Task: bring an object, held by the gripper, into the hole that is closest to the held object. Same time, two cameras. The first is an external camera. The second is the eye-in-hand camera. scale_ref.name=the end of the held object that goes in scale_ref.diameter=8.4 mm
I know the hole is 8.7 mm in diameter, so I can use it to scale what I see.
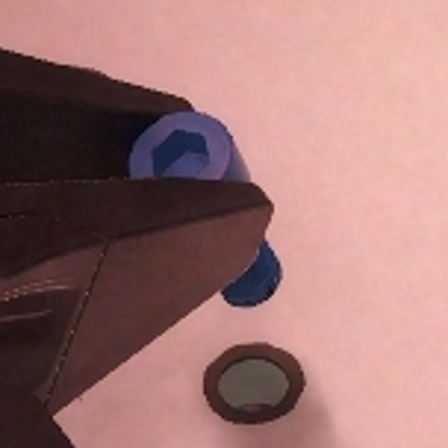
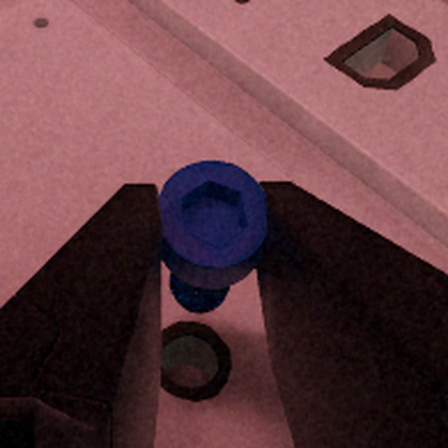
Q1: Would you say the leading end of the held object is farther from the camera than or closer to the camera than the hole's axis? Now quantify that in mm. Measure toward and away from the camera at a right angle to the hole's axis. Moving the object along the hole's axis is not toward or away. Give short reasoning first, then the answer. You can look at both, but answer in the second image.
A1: The second image: lower end at [198, 283], hole at [190, 359]
The first image: lower end at [250, 279], hole at [253, 383]
Let g be the gap along the axis, d the offset away from the second image's camera, and s the offset to the right in the second image
s ≈ -0.5 mm
In the second image it looks 9.9 mm out along the axis: 0.48 g + 0.88 d = 9.9
In the first image it looks 0.3 mm across the axis (right is positive): 0.96 d + 0.29 s = 0.3
Solving: g = 19.8 mm, d = 0.5 mm
Final answer: 0.5 mm farther
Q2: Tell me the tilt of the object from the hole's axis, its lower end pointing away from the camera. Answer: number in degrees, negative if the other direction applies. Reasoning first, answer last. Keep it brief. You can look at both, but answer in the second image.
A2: If it were straight, the object would be seen about 33° from end-on
It's seen about 16° from end-on
Its top leans 33 - 16 = 17° closer to the camera, so its lower end points farther from the camera
Final answer: 17
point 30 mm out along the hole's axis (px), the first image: [246, 231]
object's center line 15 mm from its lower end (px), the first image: [213, 215]
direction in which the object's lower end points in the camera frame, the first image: [0.25, 0.50, 0.83]
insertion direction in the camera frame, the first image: [-0.01, 0.62, 0.79]
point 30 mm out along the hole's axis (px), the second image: [209, 244]
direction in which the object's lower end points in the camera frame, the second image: [-0.02, 0.54, 0.84]
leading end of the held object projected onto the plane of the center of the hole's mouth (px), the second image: [187, 356]
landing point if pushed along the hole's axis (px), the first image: [255, 378]
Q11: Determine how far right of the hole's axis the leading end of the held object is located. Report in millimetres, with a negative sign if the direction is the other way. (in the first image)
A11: 0.3
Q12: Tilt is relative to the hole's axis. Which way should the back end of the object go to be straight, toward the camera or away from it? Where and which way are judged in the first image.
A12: Away from the camera, by 6°.
